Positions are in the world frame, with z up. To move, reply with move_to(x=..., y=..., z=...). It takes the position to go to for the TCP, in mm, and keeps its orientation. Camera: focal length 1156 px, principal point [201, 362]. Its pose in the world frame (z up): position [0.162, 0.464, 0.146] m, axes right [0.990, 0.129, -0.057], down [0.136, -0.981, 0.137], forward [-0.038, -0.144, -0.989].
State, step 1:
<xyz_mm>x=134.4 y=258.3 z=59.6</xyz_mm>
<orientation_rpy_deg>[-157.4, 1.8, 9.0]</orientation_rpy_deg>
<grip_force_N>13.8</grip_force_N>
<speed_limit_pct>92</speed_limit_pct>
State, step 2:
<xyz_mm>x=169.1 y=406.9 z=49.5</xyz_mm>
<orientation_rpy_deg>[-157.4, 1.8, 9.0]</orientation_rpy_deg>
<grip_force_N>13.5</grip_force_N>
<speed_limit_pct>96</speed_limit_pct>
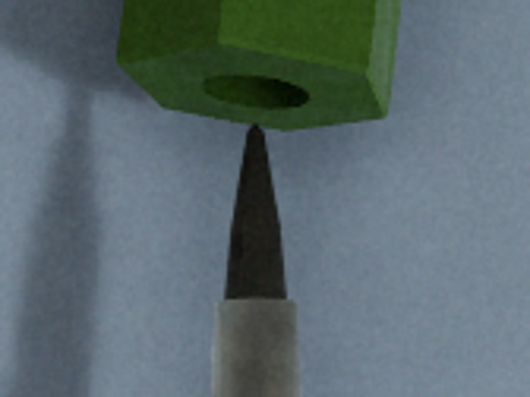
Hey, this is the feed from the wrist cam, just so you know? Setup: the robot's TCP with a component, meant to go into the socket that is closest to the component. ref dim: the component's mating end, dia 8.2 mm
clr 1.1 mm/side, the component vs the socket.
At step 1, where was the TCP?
x=134.4 y=258.3 z=59.6
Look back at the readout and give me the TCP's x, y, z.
x=169.1 y=406.9 z=49.5
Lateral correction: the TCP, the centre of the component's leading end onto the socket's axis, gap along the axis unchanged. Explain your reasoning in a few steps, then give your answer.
Now at x=169.1 y=406.9 z=49.5
Move by x=-0.4 y=-0.9 z=-4.2
x: 169.1 - 0.4 = 168.7
y: 406.9 - 0.9 = 406.0
z: 49.5 - 4.2 = 45.3
So: move_to(x=168.7, y=406.0, z=45.3)
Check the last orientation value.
[-157.4, 1.8, 9.0]
